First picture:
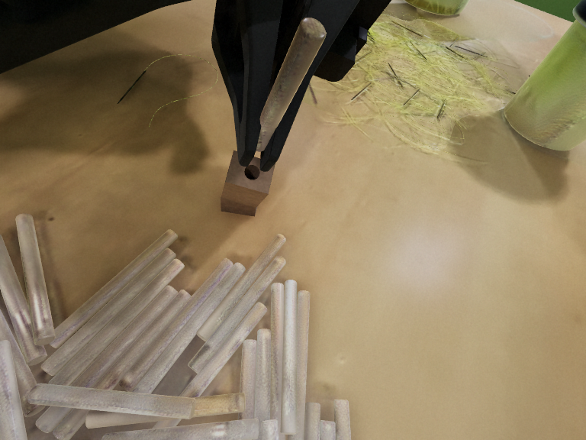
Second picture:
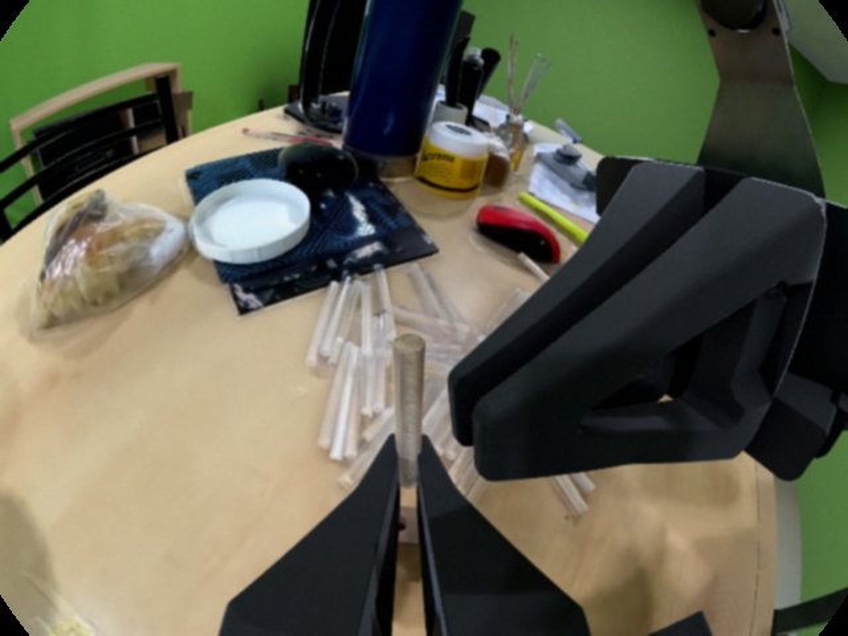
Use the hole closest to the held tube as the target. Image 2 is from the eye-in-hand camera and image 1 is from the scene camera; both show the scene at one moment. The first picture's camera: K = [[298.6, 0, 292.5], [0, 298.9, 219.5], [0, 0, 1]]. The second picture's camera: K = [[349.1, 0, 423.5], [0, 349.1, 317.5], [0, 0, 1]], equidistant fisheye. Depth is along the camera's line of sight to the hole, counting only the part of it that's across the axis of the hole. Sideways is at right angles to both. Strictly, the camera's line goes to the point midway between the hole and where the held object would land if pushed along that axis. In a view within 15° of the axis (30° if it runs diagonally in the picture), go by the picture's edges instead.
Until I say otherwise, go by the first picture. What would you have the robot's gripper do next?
Tilt the held tube's rear end 10° closer to the camera, pivoting on its leading end. Move the held tube 3 mm right and 1 mm closer to the camera. Then push it straight in.
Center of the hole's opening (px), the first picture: (252,172)
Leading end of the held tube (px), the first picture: (257,144)
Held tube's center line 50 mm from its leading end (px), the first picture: (308,39)
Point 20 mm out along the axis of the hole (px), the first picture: (259,158)
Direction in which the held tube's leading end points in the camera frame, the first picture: [-0.36, 0.30, 0.89]
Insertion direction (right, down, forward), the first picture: [-0.29, 0.15, 0.95]
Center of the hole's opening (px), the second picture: (397,523)
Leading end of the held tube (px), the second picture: (409,480)
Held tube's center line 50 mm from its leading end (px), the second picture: (408,355)
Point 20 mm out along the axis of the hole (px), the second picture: (399,491)
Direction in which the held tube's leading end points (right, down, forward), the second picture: [-0.03, 0.84, 0.54]
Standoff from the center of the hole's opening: 28 mm
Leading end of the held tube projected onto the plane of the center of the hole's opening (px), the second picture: (405,527)
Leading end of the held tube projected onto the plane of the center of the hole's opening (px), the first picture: (247,167)
